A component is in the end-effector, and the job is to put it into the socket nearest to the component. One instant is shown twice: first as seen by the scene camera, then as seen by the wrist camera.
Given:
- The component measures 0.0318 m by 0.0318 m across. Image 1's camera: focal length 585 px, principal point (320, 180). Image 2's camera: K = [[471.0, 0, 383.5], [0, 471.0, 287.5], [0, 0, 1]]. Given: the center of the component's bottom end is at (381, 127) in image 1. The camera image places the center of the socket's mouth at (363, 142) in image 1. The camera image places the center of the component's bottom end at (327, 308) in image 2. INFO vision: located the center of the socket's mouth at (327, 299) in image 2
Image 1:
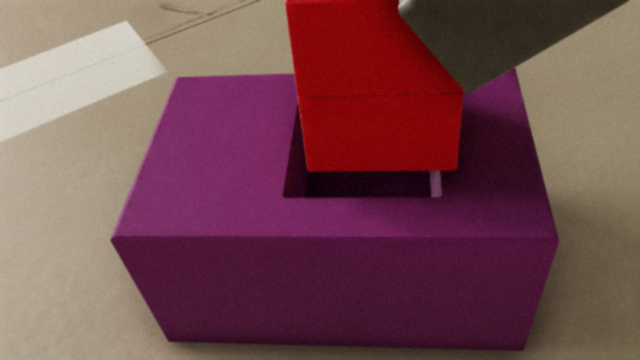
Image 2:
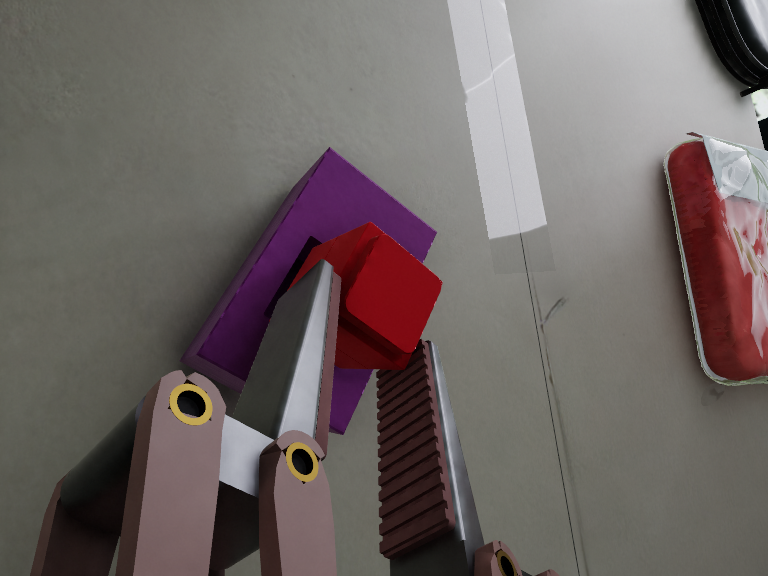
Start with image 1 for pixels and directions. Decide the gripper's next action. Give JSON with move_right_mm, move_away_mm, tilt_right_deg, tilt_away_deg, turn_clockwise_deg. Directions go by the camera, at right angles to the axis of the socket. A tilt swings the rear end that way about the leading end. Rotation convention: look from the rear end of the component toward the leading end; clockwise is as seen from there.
{"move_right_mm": -4.6, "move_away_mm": 0.0, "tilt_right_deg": 0, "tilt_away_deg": -5, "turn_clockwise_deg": 0}

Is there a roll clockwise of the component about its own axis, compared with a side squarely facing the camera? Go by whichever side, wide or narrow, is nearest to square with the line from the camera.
Yes
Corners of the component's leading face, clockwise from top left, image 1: (320, 91), (446, 88), (457, 170), (307, 172)
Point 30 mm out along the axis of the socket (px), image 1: (356, 34)
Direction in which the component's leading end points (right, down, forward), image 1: [0.09, 0.75, 0.66]
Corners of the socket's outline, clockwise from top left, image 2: (310, 235), (383, 286), (344, 364), (262, 314)
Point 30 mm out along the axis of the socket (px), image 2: (364, 284)
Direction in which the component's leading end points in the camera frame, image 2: [-0.56, 0.13, 0.82]
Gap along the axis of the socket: 4.8 mm
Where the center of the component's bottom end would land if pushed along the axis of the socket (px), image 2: (322, 309)
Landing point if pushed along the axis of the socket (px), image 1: (382, 142)
